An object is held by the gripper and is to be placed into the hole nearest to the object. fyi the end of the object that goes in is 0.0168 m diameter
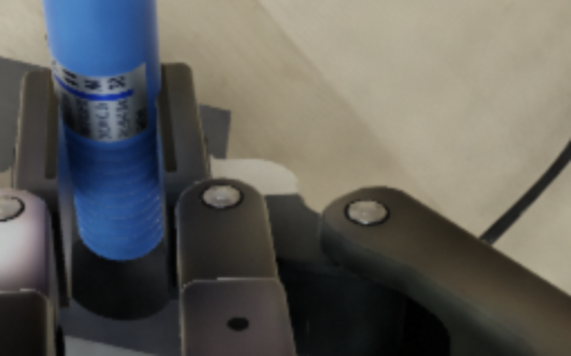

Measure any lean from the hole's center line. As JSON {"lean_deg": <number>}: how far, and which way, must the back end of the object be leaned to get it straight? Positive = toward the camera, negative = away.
{"lean_deg": -14}
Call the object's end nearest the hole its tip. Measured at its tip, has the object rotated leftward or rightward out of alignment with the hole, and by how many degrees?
Rightward, 11°
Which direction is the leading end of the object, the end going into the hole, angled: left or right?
right
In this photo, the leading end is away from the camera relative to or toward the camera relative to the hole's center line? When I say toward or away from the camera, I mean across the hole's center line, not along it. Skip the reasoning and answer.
away
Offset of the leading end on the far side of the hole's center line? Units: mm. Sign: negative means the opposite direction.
7.7
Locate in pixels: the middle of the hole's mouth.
[118, 274]
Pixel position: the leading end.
[122, 223]
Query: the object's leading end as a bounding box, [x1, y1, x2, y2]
[78, 186, 167, 261]
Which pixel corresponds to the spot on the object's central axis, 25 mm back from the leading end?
[114, 144]
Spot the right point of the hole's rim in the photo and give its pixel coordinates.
[175, 289]
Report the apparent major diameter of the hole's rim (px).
117
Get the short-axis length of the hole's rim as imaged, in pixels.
86
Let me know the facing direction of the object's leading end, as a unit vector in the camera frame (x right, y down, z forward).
[0.01, 0.54, 0.84]
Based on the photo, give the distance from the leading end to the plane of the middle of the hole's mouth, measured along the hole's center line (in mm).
5.6
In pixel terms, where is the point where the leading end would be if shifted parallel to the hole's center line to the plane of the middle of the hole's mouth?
[117, 243]
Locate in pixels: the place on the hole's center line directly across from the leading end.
[124, 254]
